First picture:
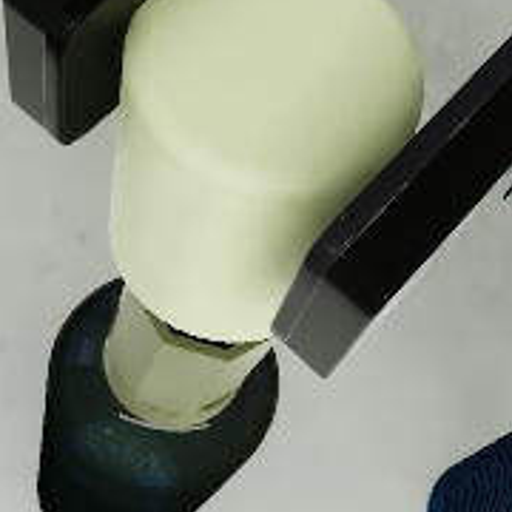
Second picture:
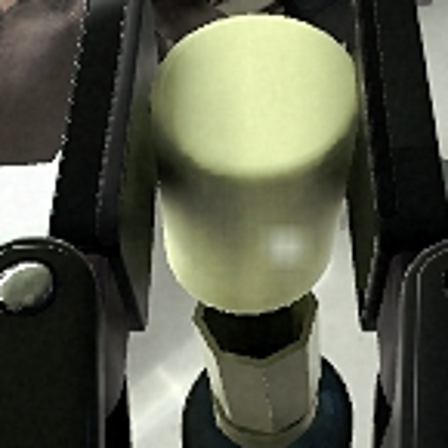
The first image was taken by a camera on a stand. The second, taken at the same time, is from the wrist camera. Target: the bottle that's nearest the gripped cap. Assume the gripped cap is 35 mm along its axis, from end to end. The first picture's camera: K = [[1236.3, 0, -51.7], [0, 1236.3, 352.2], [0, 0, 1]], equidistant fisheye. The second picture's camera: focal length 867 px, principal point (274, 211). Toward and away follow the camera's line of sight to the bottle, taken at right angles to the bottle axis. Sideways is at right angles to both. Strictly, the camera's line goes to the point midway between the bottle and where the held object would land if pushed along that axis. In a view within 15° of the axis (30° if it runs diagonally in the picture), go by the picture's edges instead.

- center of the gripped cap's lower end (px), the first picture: (227, 236)
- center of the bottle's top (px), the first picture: (215, 276)
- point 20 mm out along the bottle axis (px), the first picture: (249, 216)
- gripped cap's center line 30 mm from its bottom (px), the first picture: (281, 88)
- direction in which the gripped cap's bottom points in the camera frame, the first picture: [0.05, 0.33, 0.94]
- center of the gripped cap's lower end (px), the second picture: (250, 240)
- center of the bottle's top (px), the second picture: (256, 310)
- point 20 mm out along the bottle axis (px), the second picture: (246, 248)
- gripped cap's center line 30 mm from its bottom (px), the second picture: (250, 116)
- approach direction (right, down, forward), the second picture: [0.05, 0.55, 0.83]
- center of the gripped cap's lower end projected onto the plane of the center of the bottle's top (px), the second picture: (258, 296)
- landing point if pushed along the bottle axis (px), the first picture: (198, 288)
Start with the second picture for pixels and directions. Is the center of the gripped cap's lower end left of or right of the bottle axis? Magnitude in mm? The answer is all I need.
right, 0.7 mm
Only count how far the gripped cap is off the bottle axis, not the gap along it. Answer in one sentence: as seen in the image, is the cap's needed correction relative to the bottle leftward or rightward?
Its needed correction is leftward.
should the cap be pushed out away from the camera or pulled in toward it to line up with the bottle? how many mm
pulled in toward the camera, 2.5 mm
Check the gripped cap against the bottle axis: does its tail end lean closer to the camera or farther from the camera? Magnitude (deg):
closer, 2 deg
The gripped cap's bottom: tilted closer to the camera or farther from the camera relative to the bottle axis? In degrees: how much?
farther, 2 deg
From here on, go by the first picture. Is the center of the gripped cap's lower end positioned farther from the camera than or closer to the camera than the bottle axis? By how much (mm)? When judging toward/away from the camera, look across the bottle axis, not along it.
closer, 2.4 mm
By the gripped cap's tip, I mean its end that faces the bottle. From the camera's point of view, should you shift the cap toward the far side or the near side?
The far side
